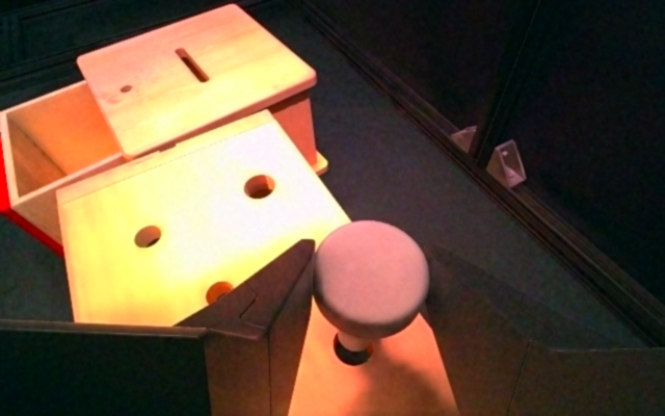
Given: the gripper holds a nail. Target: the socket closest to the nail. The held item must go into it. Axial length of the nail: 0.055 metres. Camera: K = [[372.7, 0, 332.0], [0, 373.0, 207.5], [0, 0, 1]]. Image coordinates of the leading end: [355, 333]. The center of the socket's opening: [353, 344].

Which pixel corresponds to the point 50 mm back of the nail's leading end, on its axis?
[369, 275]

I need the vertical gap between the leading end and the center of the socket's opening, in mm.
2.4 mm

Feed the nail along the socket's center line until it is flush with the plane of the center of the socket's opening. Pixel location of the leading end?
[355, 335]

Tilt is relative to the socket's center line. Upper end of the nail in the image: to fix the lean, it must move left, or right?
left

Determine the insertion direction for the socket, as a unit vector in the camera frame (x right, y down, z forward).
[0.05, 0.59, 0.80]

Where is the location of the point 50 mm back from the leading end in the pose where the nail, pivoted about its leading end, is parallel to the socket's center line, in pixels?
[356, 276]

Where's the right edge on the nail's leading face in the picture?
[373, 334]

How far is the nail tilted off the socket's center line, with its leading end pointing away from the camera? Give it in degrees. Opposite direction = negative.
0

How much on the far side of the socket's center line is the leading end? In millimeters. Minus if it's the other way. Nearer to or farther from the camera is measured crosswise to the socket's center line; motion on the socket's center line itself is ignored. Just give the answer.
3.5

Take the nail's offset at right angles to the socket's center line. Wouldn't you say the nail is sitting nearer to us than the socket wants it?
No

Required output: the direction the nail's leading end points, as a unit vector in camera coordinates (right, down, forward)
[-0.03, 0.60, 0.80]
